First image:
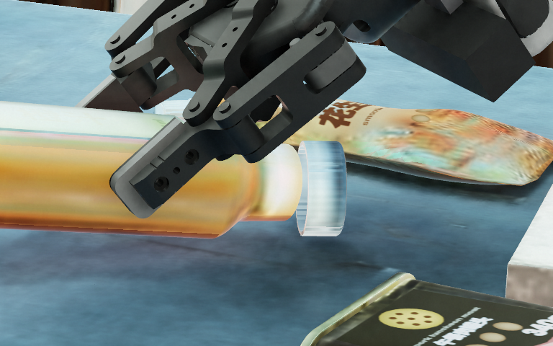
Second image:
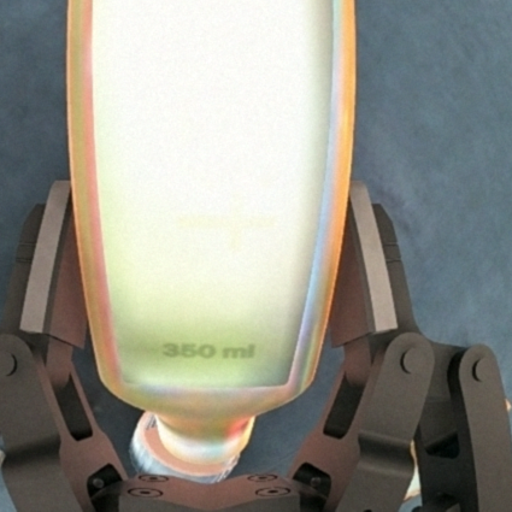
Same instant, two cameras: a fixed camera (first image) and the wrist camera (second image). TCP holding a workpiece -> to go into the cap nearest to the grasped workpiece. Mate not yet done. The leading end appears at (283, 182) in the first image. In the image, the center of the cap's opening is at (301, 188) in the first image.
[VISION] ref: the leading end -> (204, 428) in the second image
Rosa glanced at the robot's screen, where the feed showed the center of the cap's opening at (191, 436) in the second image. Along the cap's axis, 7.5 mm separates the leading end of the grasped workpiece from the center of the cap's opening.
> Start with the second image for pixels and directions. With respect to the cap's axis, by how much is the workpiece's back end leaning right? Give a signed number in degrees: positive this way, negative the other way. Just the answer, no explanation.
-15

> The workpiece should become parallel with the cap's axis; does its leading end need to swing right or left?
left

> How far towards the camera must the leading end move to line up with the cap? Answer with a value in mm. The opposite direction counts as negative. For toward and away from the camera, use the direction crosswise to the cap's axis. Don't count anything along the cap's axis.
-0.6

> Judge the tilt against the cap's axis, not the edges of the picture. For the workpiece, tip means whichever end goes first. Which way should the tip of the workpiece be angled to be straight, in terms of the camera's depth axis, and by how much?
Toward the camera, 15°

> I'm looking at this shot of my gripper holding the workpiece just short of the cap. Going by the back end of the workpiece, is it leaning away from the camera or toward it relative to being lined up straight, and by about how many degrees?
Toward the camera, 15°
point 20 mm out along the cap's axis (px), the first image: (255, 187)
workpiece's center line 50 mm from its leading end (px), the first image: (177, 175)
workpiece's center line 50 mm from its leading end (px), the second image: (207, 328)
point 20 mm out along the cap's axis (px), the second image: (209, 402)
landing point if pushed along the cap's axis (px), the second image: (197, 440)
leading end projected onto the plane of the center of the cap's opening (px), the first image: (301, 182)
